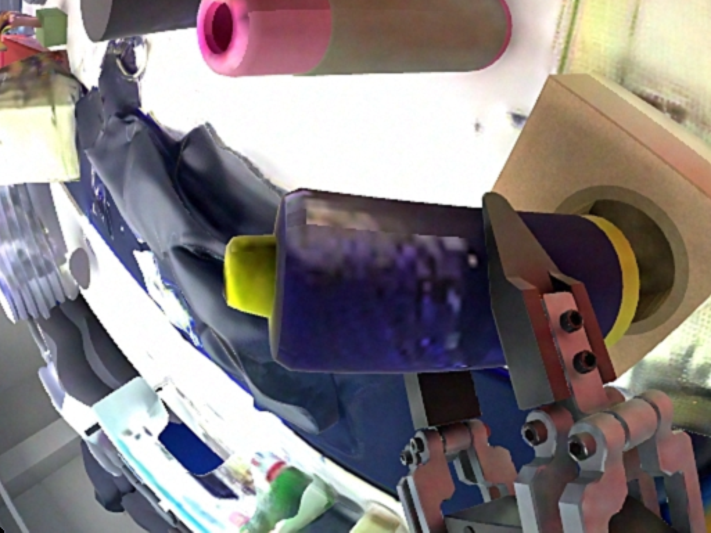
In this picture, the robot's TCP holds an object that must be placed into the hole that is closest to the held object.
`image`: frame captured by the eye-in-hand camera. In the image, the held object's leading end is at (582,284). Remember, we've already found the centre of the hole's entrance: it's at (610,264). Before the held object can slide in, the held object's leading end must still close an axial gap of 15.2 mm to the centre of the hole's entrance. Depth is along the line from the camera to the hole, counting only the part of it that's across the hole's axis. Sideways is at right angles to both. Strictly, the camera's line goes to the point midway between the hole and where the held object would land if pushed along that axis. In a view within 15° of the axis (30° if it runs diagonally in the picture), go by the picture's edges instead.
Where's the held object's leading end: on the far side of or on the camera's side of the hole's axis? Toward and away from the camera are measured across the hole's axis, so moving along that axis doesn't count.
far side
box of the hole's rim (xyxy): [553, 199, 674, 324]
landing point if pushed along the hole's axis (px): (600,270)
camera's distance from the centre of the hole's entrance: 17.4 cm
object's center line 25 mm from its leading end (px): (532,287)

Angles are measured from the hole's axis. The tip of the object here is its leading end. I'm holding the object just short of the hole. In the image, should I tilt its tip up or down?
Up
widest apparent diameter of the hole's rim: 131 px
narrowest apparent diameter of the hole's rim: 113 px
